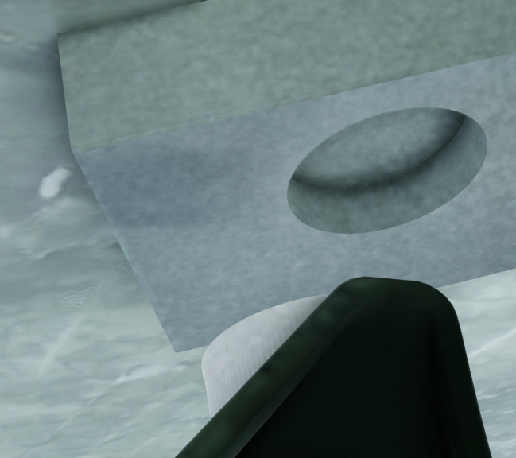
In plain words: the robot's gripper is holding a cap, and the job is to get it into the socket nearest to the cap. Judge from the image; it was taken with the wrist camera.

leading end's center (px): (314, 347)
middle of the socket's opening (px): (387, 176)
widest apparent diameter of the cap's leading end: 228 px
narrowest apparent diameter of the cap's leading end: 92 px
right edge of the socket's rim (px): (487, 145)
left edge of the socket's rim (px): (289, 206)
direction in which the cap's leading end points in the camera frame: [-0.19, -0.84, 0.51]
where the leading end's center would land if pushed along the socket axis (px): (273, 189)
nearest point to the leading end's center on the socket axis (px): (440, 327)
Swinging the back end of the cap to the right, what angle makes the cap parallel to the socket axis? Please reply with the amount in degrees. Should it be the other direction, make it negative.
2
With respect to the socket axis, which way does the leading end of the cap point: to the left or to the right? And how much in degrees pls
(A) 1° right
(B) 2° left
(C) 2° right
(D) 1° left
C
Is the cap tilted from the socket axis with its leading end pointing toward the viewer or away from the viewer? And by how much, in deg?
0°
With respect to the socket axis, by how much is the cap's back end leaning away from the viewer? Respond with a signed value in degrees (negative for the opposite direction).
0
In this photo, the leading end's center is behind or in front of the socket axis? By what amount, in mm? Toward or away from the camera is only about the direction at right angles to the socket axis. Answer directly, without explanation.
5.9 mm in front
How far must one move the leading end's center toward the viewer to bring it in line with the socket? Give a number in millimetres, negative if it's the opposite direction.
-5.9
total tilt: 2°
